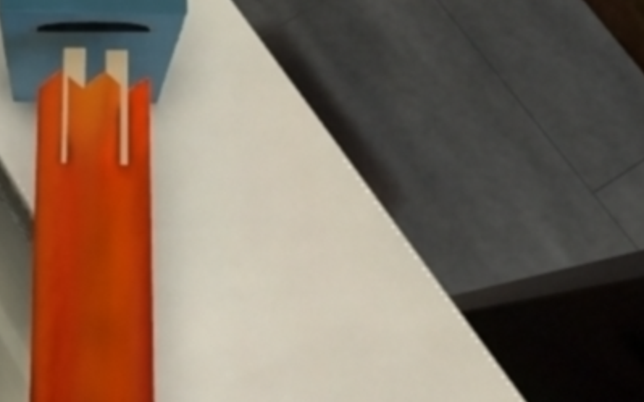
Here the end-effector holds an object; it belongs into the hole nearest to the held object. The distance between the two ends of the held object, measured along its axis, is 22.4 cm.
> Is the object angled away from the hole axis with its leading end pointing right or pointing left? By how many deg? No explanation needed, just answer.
right, 1°
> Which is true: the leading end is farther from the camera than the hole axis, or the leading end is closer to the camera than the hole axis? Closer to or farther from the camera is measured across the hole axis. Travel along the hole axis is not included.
farther
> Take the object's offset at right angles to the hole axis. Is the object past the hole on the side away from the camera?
Yes
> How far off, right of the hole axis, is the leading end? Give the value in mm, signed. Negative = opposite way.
+0.6
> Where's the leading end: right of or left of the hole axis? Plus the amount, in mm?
right, 0.6 mm
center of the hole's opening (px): (93, 26)
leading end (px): (95, 51)
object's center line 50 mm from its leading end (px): (93, 264)
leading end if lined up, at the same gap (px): (93, 48)
